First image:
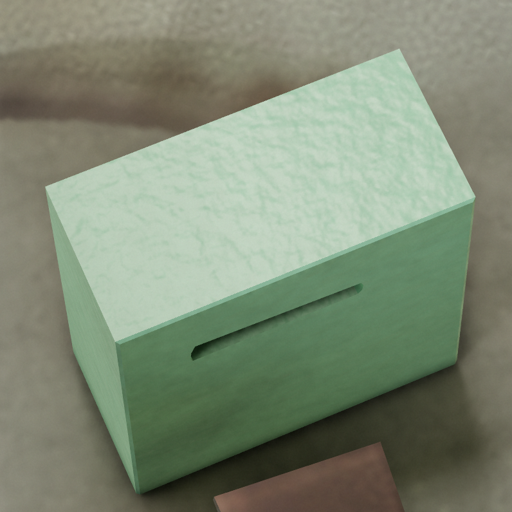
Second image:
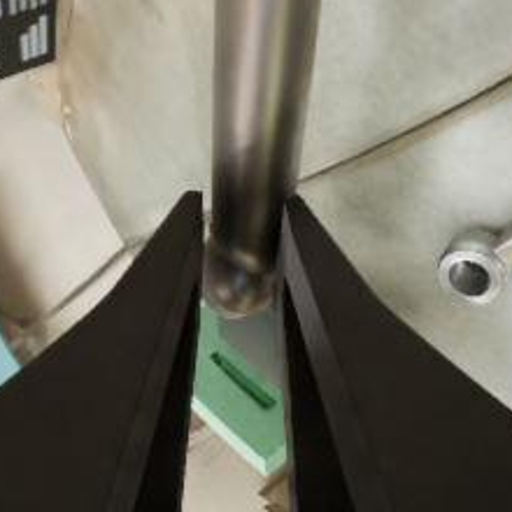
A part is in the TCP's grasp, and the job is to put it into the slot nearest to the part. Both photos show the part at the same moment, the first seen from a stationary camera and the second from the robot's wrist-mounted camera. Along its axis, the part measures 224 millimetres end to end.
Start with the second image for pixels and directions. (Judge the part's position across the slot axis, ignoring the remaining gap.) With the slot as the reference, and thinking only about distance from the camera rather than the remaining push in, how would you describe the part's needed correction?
Further from the camera

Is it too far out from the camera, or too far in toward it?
Too far in toward the camera, 7 mm.

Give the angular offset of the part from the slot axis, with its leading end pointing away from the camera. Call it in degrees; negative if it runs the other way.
1

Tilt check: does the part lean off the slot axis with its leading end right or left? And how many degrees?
Left, 5°

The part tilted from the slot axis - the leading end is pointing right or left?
Left

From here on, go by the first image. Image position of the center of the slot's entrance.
(277, 319)

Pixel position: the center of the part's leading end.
(296, 470)

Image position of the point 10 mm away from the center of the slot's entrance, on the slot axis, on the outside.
(300, 367)

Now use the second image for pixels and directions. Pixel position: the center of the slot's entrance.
(240, 380)

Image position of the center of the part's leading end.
(251, 363)

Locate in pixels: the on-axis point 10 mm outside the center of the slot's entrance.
(238, 370)

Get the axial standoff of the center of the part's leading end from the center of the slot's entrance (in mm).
27 mm

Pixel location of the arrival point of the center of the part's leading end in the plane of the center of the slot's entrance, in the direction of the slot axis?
(256, 393)

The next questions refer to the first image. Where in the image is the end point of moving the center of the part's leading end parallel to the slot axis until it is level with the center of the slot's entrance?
(234, 337)
